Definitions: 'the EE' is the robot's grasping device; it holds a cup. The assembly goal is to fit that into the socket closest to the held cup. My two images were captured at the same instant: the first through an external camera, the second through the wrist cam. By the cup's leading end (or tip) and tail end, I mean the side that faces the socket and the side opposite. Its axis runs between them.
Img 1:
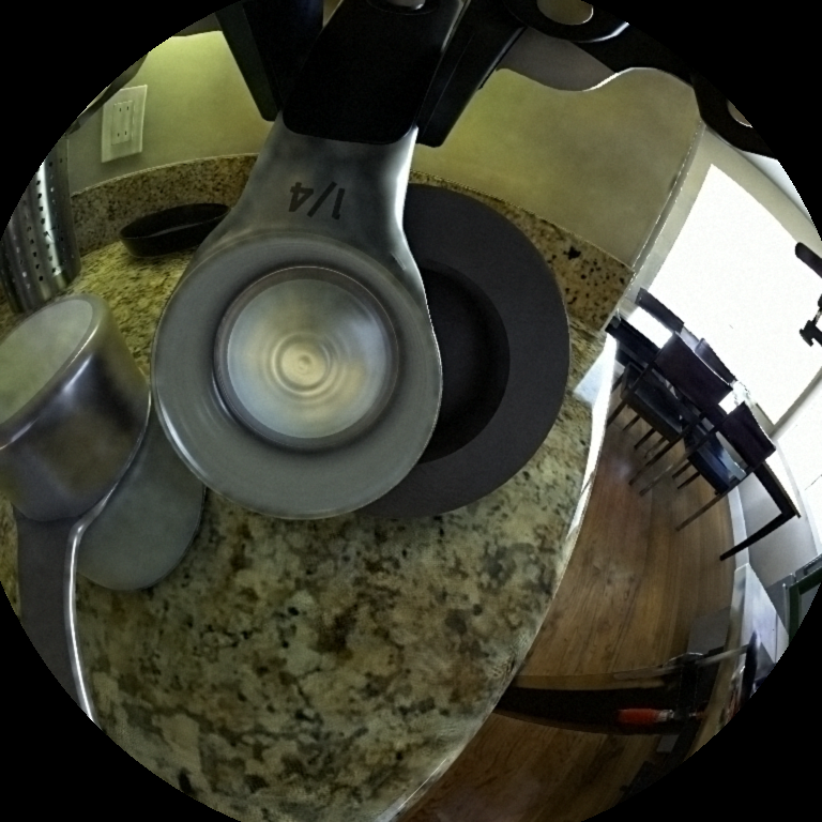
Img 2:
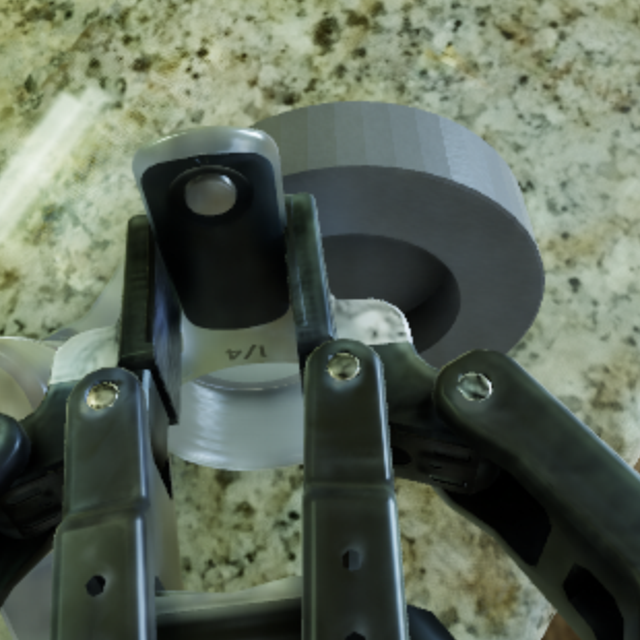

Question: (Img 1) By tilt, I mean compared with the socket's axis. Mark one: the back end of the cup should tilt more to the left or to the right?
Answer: left

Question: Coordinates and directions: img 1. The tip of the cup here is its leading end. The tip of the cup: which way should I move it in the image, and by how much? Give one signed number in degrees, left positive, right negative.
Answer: -5°

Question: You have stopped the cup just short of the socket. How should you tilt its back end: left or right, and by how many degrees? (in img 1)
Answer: Left, 5°

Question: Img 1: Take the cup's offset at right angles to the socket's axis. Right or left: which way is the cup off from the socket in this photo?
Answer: It's off to the left.

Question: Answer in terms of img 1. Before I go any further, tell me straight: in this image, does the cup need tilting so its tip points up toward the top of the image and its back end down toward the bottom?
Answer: No

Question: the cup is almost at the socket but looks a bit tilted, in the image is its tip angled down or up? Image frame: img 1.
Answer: its tip is angled up.

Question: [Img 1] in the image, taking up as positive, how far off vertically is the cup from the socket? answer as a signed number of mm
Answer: +3.8 mm
